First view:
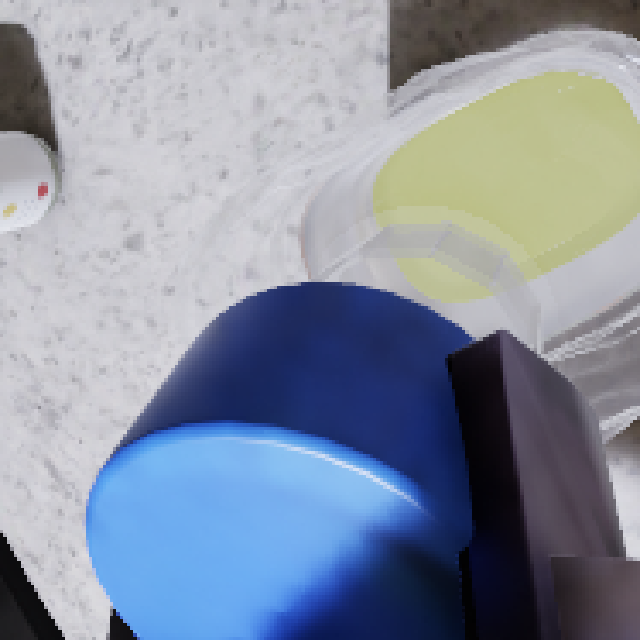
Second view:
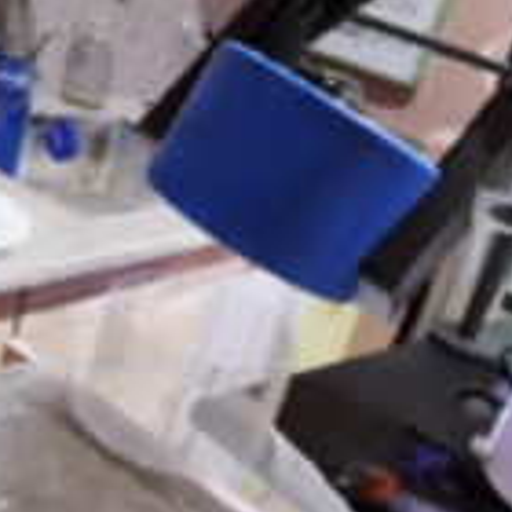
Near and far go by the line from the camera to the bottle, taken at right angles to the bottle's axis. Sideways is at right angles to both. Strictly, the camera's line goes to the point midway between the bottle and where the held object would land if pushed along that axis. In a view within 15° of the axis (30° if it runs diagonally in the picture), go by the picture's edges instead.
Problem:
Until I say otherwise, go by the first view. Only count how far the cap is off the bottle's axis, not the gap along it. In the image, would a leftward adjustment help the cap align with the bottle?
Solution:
No

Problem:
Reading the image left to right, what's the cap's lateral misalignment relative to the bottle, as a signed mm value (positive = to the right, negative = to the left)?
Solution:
-2 mm

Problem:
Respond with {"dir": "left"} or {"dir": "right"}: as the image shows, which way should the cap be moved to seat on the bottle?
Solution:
{"dir": "right"}

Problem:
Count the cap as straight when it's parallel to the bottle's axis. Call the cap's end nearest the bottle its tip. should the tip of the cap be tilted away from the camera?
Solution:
yes

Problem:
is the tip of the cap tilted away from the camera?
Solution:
no

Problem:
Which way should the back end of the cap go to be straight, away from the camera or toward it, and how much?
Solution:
Toward the camera, 16 degrees.

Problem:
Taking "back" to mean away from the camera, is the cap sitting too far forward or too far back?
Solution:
too far back

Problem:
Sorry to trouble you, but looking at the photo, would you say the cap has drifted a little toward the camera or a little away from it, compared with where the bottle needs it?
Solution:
away
